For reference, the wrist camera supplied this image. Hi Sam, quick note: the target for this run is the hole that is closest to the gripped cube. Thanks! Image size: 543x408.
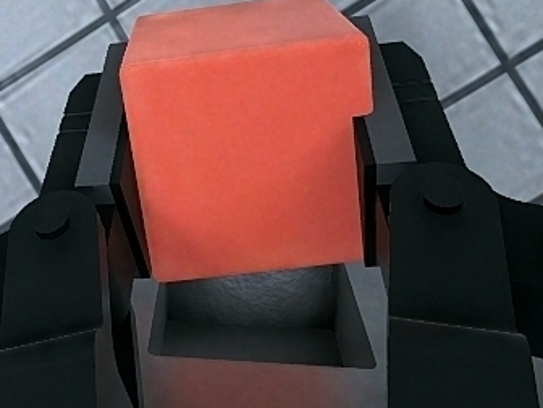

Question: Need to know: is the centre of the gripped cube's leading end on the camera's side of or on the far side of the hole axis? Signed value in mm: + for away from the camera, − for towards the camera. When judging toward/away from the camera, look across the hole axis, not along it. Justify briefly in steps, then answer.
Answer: Leading end at [255, 217], hole at [255, 296]
Gap along the axis ≈ 15.9 mm
Pushed straight in, it lands at [252, 297]
Its miss has a component of 0.9 px towards the camera
Scale that way ≈ 3.12 px/mm
Offset = 0.9 / 3.12 = 0.3 mm
So: -0.3
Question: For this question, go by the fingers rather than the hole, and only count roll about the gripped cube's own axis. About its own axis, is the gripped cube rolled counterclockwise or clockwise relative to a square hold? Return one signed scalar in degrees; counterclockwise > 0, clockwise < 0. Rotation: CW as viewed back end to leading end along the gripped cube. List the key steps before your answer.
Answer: Across its leading end, its midline runs from [157, 228] to [355, 205]
Square in the fingers, that would run from [158, 223] to [358, 211]
So it's rolled about 6° counterclockwise
So: 6
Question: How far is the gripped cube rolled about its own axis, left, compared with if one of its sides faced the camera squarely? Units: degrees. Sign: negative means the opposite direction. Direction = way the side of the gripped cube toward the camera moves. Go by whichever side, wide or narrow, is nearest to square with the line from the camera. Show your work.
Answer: Across its leading end, its midline runs from [157, 228] to [355, 205]
Square to the camera, that would run from [158, 226] to [356, 208]
So it's rolled about 3° right
So: -3
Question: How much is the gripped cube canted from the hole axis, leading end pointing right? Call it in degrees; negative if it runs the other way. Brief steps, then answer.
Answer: Leading end at [255, 217]
30 mm back along its center line: [236, 55]
If it were straight, that would be at [262, 52]
The difference has a component of 25.4 px left
At about 6.06 px/mm, that's 25.4 / 6.06 = 4.2 mm
Its back end leans asin(4.2 / 30) = 8° that way, so its leading end points right
So: 8
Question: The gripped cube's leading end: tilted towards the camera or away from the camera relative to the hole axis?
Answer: Away
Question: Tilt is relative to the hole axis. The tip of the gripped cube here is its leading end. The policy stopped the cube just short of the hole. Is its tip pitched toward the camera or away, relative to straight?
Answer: Its tip is pitched away from the camera.
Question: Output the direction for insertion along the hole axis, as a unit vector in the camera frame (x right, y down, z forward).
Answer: [-0.01, 0.97, 0.24]
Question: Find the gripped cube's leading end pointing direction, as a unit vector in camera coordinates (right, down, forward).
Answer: [0.14, 0.95, 0.27]
